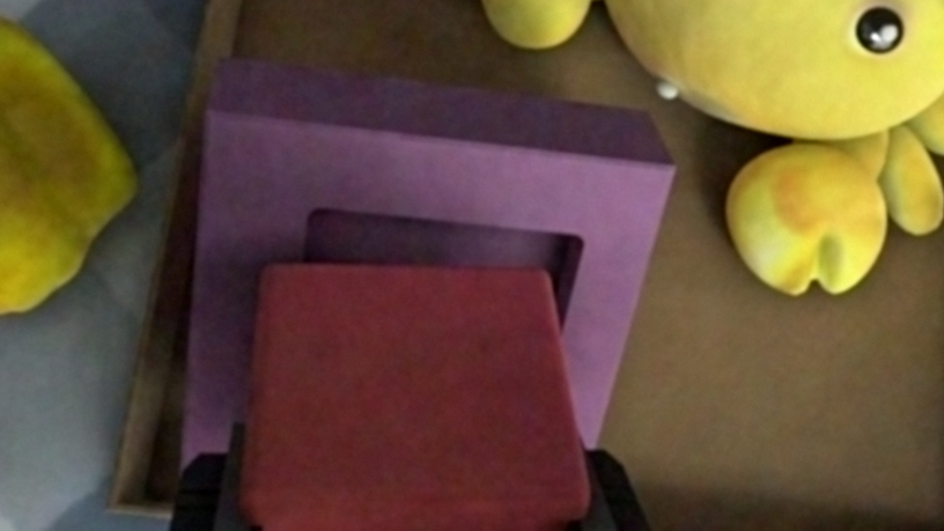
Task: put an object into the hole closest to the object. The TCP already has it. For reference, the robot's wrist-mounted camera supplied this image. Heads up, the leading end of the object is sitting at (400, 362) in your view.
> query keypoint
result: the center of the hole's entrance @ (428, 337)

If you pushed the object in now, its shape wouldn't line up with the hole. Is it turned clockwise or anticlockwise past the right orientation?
It's turned anticlockwise past it.

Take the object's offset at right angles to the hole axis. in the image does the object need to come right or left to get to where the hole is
right

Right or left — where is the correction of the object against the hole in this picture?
Right

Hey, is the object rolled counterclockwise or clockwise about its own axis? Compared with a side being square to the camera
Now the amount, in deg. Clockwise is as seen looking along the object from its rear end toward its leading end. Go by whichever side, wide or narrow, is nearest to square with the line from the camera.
Clockwise, 5°

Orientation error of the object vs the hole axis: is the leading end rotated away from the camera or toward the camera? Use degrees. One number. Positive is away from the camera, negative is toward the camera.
-8

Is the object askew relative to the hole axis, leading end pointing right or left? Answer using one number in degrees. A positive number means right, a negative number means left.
0

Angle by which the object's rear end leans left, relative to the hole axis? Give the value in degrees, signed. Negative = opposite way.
0

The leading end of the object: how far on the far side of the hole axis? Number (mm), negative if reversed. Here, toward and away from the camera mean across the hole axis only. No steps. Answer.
0.9

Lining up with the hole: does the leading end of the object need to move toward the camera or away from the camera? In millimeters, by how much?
Toward, 0.9 mm

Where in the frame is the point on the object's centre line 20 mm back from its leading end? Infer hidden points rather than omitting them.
(403, 446)

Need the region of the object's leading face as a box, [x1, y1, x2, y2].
[262, 258, 548, 451]

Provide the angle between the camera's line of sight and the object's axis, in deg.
46°

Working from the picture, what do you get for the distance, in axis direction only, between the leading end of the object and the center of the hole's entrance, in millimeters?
5.9 mm

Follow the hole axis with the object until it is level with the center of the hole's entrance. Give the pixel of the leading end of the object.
(399, 343)
